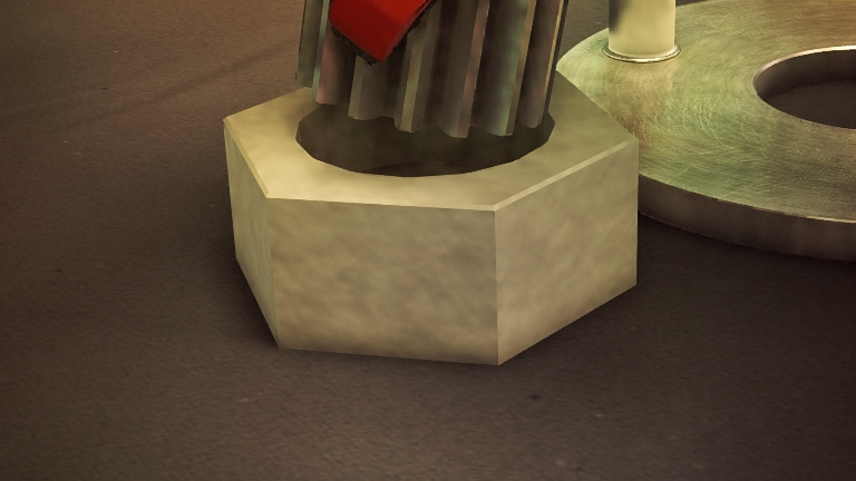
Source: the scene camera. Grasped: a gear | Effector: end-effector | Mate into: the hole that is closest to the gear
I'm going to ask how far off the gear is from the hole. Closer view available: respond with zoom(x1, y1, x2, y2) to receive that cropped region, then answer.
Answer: zoom(180, 0, 620, 440)
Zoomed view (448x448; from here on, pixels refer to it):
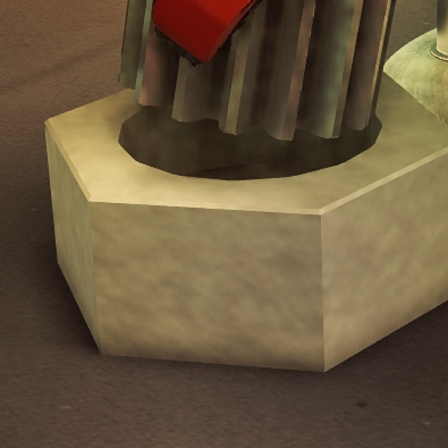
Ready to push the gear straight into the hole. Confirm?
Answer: No. Tilt the gear's rear end 10.8° left and 2.6° to the near side, pivoting on its leading end. Then guide it straight in.
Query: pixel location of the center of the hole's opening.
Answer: [249, 128]
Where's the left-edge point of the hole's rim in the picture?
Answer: [117, 134]
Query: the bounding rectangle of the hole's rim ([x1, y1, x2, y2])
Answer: [119, 84, 382, 180]
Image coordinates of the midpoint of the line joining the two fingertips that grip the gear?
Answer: [249, 35]
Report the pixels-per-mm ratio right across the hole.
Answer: 6.1
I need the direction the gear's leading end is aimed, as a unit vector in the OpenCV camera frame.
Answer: [-0.15, 0.91, 0.38]
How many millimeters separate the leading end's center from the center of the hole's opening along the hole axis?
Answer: 5.8 mm
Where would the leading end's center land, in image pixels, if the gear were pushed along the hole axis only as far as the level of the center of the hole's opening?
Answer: [247, 128]
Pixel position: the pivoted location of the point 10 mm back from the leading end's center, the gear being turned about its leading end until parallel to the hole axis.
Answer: [243, 37]
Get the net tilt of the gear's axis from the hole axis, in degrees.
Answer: 11.1
